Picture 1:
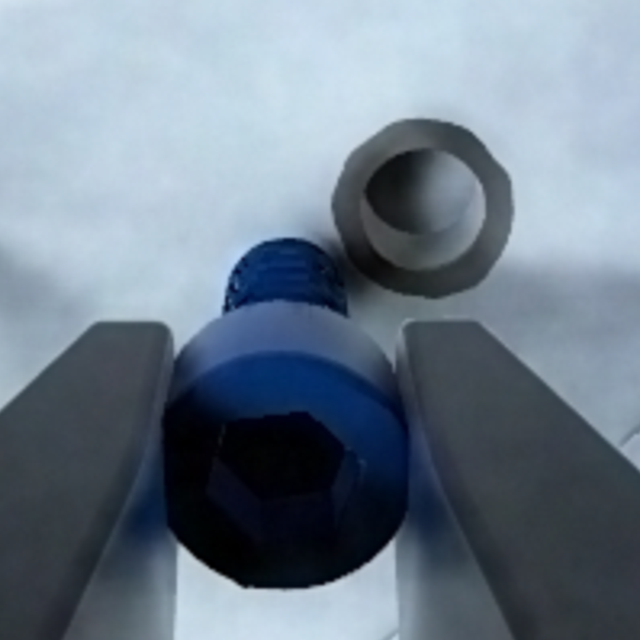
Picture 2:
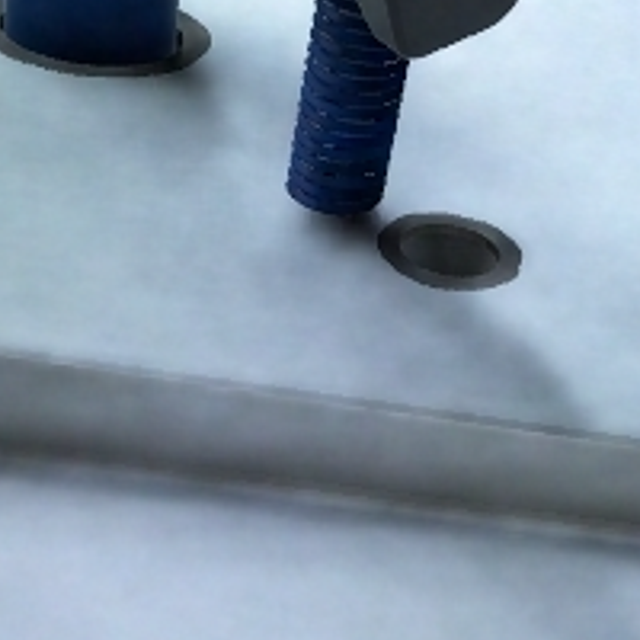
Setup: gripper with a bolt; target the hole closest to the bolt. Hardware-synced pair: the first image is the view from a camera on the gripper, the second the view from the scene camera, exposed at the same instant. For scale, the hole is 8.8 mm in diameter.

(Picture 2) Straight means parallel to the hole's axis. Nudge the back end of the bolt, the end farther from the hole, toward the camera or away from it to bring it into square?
Away from it

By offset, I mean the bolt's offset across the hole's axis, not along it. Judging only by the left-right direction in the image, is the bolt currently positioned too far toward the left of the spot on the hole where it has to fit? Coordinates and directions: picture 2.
Yes

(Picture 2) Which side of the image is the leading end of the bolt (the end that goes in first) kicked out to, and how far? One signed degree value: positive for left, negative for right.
3°

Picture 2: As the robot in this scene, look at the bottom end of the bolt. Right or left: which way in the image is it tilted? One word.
left

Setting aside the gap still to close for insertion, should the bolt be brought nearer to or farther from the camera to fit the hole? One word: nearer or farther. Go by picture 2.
nearer

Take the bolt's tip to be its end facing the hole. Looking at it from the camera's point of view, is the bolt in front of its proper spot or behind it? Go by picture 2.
behind
